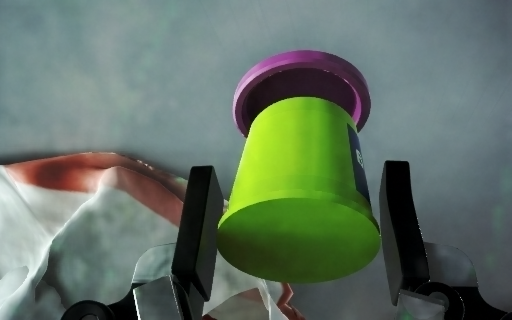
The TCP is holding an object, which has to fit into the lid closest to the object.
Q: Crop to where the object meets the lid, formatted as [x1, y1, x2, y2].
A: [170, 10, 430, 270]
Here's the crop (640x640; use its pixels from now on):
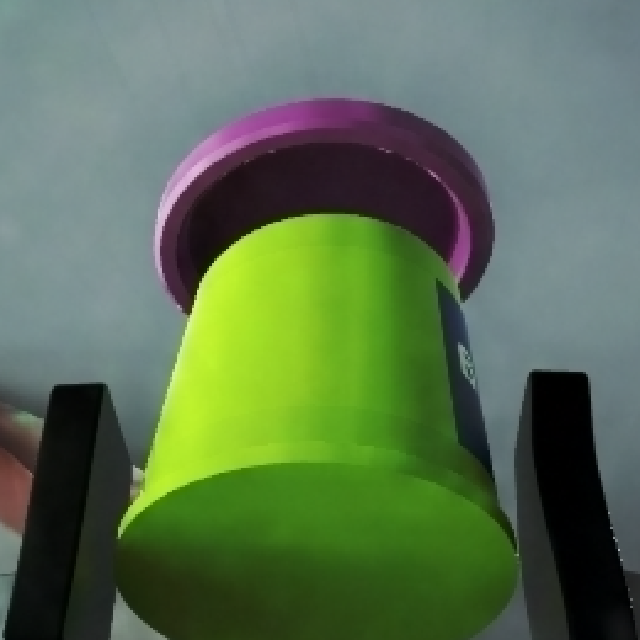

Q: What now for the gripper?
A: It's lined up and straight, so guide it straight in.

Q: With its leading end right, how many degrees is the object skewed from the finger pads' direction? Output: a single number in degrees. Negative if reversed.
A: 0.0
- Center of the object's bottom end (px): [326, 305]
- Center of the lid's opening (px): [322, 255]
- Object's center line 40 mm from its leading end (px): [326, 533]
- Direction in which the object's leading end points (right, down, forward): [0.07, -0.73, 0.68]
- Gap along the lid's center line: 10.6 mm
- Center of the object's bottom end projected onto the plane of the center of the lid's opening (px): [324, 256]
